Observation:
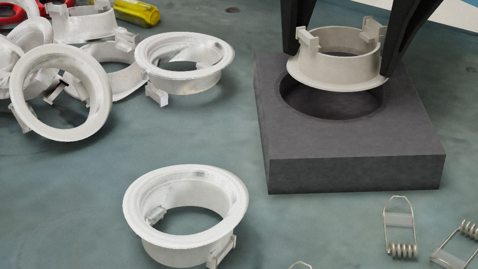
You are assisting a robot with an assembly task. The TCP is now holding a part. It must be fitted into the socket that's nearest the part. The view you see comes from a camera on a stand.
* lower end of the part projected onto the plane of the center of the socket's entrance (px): (336, 89)
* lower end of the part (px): (338, 69)
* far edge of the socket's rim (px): (334, 63)
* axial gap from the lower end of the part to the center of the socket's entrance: 14.6 mm
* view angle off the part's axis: 64°
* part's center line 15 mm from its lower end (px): (340, 45)
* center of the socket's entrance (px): (331, 89)
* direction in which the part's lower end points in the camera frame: [-0.01, 0.86, 0.52]
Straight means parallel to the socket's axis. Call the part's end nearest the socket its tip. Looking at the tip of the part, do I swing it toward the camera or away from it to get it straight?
Away
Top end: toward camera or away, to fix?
toward
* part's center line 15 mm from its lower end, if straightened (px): (340, 46)
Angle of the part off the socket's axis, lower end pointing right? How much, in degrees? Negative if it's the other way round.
1
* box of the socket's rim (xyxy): [279, 63, 385, 119]
